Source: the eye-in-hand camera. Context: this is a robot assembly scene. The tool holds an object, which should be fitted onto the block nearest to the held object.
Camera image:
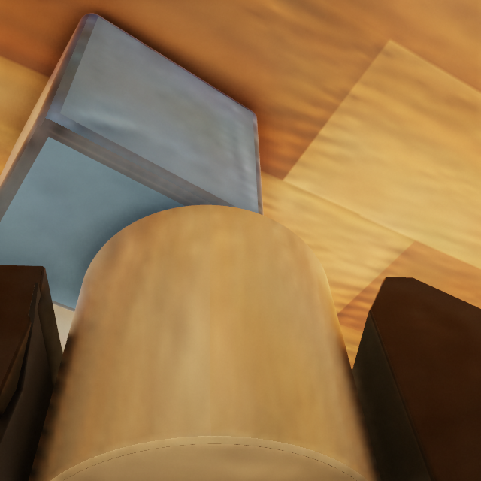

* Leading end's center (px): (206, 305)
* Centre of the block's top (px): (108, 253)
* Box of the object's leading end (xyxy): [82, 201, 328, 386]
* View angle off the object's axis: 42°
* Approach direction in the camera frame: [-0.02, -0.70, 0.72]
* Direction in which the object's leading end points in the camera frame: [-0.05, -0.59, 0.81]
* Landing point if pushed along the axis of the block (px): (208, 256)
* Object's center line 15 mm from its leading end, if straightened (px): (202, 421)
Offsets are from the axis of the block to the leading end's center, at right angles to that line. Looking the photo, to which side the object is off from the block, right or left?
Right
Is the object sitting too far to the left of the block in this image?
No
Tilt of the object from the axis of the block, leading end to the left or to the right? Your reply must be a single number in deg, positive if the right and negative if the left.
0
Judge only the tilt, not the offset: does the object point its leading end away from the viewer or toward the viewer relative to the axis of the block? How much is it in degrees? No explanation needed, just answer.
8° away
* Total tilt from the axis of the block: 8°
